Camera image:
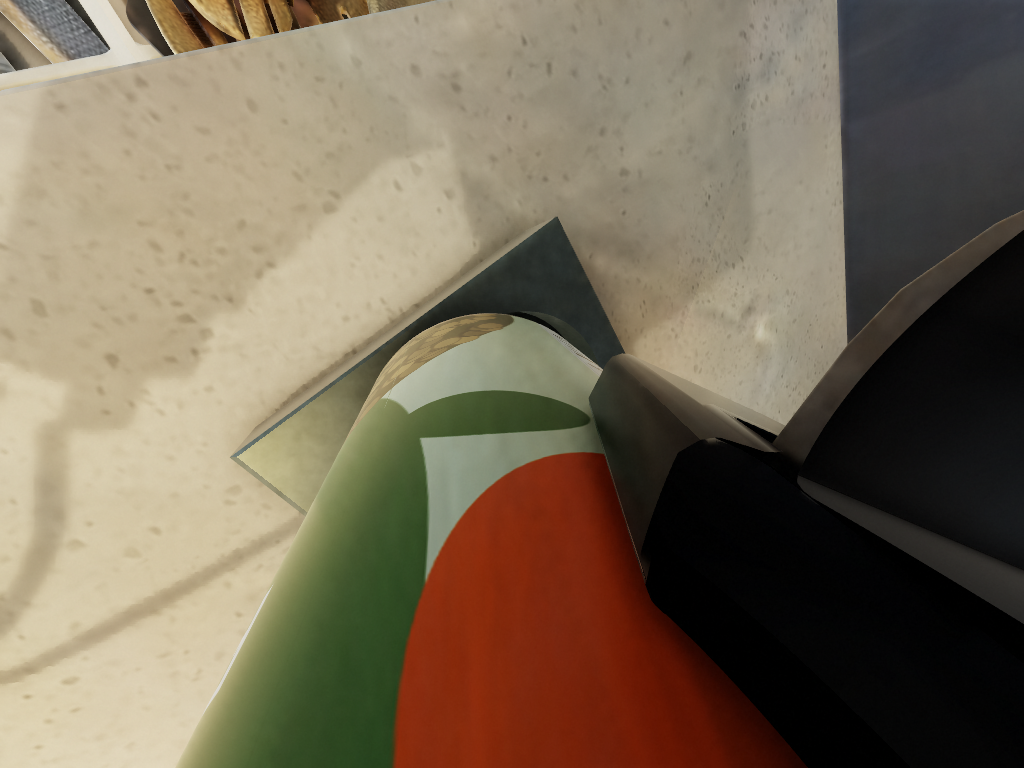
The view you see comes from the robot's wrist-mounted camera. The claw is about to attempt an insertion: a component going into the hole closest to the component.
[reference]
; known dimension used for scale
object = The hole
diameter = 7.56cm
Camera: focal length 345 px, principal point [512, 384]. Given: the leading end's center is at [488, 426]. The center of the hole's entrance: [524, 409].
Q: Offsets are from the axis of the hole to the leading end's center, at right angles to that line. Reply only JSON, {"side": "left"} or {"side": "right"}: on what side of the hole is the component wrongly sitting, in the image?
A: {"side": "left"}
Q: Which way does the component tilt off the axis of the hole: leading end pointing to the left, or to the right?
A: Right
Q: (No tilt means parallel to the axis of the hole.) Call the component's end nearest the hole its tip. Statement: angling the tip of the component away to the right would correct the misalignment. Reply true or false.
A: false
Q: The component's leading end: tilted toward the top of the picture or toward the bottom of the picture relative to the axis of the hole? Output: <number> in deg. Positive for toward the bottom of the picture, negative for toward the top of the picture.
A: -9
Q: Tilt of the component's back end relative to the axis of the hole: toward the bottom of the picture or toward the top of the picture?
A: Down
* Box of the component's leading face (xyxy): [368, 312, 595, 515]
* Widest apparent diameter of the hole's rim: 194 px
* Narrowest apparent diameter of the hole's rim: 167 px
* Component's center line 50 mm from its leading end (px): [516, 548]
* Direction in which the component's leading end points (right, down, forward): [-0.17, -0.37, 0.91]
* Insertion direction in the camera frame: [-0.40, -0.20, 0.89]
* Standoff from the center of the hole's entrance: 15.3 mm
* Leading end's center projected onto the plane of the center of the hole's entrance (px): [474, 413]
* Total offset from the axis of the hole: 20.8 mm
